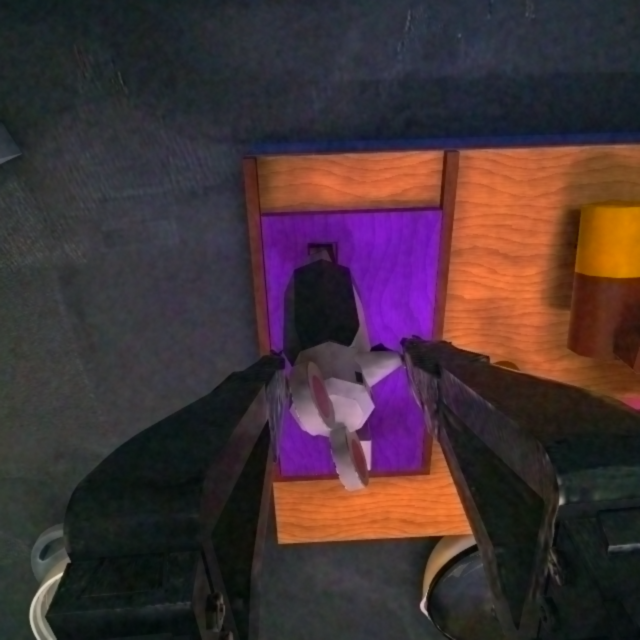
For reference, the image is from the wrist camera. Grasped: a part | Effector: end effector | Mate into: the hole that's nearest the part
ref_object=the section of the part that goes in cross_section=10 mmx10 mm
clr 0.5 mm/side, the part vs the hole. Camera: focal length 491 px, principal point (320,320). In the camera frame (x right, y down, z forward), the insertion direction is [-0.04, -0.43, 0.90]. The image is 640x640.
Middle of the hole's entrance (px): (323,257)
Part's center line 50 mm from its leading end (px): (325,334)
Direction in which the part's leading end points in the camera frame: [-0.04, -0.60, 0.80]
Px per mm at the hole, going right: 2.4
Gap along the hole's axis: 2 mm
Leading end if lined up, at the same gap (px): (323,258)
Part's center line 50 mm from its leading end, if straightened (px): (325,309)
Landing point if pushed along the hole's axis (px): (319,257)

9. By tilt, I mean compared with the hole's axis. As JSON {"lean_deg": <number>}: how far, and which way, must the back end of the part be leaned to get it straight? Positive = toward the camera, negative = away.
{"lean_deg": 11}

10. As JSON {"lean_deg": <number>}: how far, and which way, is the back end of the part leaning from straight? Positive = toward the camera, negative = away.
{"lean_deg": -11}

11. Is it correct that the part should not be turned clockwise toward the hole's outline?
No

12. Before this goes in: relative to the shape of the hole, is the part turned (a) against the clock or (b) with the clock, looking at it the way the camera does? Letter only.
a

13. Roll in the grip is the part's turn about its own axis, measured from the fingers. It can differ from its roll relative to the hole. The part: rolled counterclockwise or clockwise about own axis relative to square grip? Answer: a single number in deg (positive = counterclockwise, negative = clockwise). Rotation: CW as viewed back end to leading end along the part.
18
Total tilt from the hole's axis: 11 degrees
